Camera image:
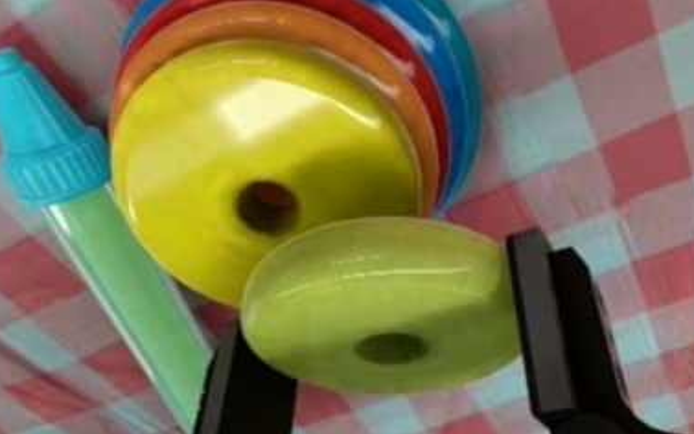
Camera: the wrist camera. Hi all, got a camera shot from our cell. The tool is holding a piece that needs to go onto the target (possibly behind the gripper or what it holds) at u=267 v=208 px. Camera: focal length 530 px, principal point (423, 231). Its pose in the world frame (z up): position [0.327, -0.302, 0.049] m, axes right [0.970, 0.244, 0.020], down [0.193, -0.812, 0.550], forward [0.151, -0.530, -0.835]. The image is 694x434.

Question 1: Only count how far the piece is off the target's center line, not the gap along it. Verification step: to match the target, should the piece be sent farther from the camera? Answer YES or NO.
NO
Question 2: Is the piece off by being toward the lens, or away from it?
Away from the lens, 7 mm.
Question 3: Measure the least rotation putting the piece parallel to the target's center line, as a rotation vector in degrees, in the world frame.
[-19, -6, 0]
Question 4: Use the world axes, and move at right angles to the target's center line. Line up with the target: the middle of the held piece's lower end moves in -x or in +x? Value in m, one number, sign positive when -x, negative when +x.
0.034
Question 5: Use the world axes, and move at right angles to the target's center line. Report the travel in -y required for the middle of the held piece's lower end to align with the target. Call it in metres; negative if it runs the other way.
-0.007
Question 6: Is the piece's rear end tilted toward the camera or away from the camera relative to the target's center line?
away
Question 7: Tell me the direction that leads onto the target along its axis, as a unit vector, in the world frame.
[0.00, 0.00, -1.00]
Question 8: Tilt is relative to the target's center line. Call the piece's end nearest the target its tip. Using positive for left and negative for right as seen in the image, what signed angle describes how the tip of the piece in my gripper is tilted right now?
6°
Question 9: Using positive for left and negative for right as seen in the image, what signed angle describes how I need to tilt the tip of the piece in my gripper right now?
-6°
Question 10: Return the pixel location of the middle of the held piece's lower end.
(392, 293)
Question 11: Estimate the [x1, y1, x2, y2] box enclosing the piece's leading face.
[256, 211, 524, 348]
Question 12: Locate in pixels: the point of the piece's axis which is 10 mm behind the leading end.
(392, 331)
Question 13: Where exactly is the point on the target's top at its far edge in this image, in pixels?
(252, 314)
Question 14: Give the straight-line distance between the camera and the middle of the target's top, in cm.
13.6 cm
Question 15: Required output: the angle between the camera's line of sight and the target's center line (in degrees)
34
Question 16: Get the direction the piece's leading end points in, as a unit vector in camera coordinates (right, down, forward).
[-0.03, -0.80, 0.60]
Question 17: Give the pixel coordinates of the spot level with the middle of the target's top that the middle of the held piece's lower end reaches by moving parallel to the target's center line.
(393, 257)
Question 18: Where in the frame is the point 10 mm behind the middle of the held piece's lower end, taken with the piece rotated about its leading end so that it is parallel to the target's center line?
(390, 322)
